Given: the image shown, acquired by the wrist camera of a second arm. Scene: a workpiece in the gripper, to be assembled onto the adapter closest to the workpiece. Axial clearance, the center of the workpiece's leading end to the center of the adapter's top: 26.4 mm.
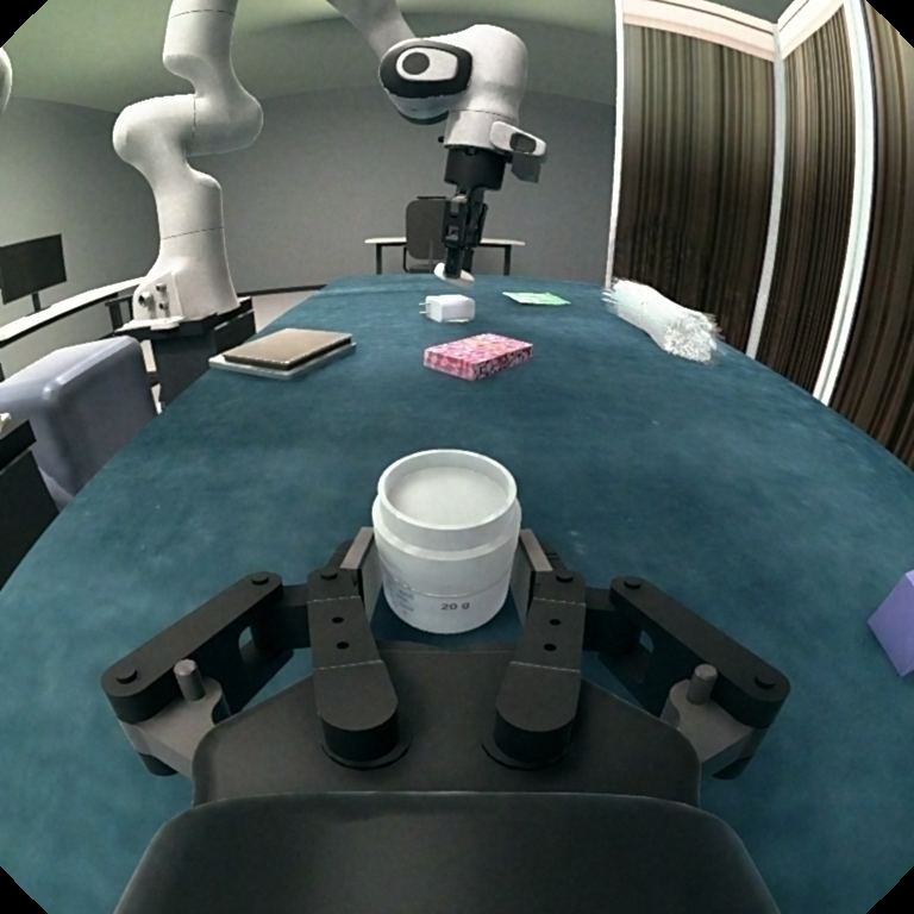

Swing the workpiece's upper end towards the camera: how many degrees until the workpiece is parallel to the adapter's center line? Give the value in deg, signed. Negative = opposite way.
-7.5

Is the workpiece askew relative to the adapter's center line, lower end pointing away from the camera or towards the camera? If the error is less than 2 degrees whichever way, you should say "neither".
away

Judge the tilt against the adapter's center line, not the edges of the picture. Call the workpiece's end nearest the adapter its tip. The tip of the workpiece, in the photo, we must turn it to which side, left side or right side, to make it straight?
right

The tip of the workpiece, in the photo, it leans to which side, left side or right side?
left

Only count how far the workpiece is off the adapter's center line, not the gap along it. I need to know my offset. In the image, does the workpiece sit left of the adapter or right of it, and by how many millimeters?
Right of it, 4 mm

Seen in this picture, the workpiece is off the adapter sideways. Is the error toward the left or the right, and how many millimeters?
Toward the right, 4 mm
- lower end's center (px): (453,279)
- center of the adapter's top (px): (450,297)
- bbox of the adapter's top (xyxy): [426, 294, 474, 301]
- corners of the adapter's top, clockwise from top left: (426,296), (458,294), (474,299), (440,301)
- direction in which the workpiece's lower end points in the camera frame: [-0.41, 0.72, 0.57]
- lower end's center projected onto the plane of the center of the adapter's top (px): (452,298)
